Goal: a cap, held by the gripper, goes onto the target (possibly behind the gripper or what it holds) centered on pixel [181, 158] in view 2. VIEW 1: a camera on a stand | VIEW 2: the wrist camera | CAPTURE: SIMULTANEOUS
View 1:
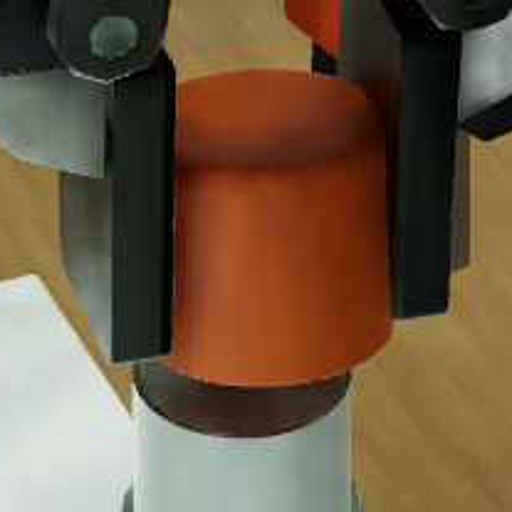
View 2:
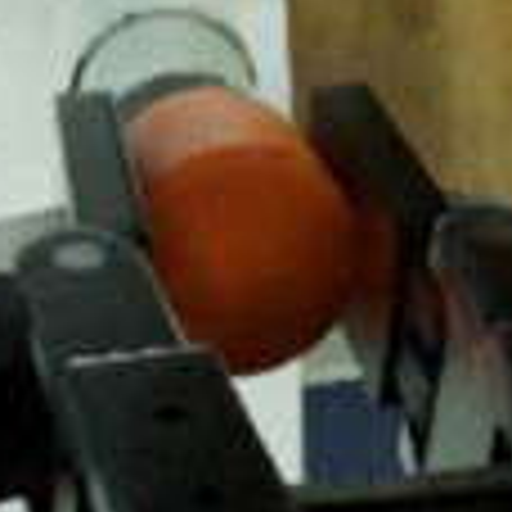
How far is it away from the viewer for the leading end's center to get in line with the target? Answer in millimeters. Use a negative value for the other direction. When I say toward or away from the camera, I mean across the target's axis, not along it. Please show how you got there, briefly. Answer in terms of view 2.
View 2: leading end at [205, 195], target at [181, 158]
View 1: leading end at [266, 328], target at [242, 371]
Let g be the gap along the axis, d the offset away from view 2's camera, and s the offset to the right in view 2
s ≈ 1.6 mm
In view 2 it looks 5.2 mm out along the axis: 0.46 g + 0.89 d - 0.01 s = 5.2
In view 1 it looks 4.7 mm out along the axis: 0.8 g - 0.51 d + 0.33 s = 4.7
Solving: g = 6.7 mm, d = 2.4 mm
=> -2.4
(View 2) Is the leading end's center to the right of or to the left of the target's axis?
right
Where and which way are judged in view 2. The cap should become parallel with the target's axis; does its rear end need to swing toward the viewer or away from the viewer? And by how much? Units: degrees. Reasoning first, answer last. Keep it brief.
If it were straight, the cap would be seen about 29° from end-on
It's seen about 20° from end-on
Its rear end leans 29 - 20 = 9° toward the viewer, so its leading end points away from the viewer
=> away, 9 degrees
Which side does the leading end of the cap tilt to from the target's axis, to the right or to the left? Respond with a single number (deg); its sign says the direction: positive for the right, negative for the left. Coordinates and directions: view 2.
-3
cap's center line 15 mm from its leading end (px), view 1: [261, 204]
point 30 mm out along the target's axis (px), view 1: [241, 145]
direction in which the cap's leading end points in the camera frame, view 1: [0.02, 0.88, 0.48]
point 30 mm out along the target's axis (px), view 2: [215, 280]
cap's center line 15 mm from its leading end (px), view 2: [226, 235]
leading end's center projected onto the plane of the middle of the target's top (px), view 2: [198, 170]
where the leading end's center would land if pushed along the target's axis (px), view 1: [266, 378]
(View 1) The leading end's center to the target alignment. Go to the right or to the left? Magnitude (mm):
left, 2.7 mm
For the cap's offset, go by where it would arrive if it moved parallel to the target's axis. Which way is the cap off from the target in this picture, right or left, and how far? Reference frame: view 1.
Right, 2.7 mm
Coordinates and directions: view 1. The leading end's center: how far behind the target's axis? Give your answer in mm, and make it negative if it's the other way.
-1.1
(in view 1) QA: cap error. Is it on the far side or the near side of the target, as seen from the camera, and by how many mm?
Near side, 1.1 mm
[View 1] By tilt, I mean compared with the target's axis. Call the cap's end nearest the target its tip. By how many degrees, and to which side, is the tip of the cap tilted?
2° to the right
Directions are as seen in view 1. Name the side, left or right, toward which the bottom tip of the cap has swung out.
right
